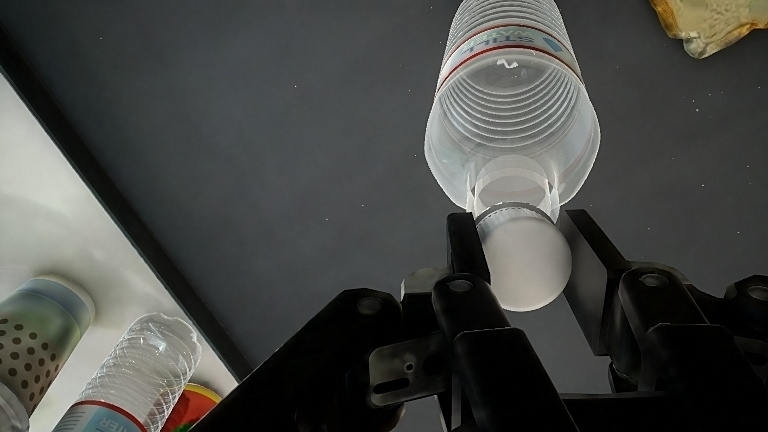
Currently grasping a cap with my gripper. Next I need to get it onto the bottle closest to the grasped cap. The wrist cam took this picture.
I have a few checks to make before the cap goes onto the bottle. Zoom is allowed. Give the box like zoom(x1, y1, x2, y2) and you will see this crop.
zoom(420, 140, 600, 320)
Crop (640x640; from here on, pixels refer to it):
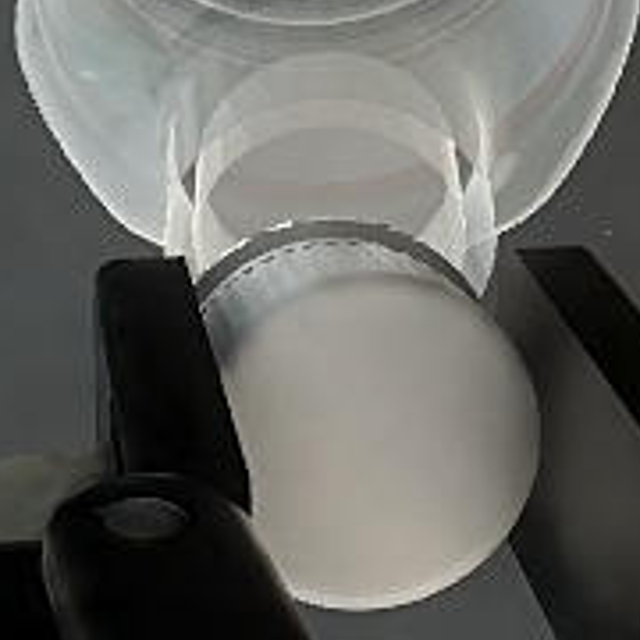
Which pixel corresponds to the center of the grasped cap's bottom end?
(324, 386)
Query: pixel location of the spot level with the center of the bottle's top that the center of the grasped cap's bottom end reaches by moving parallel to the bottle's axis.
(321, 294)
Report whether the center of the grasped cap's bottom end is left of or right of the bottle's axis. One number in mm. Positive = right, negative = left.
-1
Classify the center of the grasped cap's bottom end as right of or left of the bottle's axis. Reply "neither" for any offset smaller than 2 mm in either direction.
neither
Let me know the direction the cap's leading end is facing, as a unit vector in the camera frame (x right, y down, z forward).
[0.01, -0.21, 0.98]
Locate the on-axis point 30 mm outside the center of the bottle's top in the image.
(336, 458)
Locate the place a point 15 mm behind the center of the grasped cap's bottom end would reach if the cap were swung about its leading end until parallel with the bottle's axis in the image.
(327, 502)
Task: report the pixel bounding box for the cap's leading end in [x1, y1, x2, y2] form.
[150, 215, 498, 551]
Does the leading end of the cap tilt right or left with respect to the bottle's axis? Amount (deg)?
left, 10°
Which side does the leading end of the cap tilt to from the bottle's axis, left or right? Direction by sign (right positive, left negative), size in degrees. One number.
-10
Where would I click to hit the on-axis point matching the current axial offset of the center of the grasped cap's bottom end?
(331, 334)
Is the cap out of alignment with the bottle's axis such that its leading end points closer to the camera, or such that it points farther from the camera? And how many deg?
farther, 18°
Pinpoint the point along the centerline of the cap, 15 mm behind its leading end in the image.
(363, 442)
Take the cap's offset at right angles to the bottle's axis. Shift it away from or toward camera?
Toward
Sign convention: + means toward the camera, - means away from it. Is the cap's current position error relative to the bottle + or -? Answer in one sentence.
The error is -.
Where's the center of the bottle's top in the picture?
(328, 244)
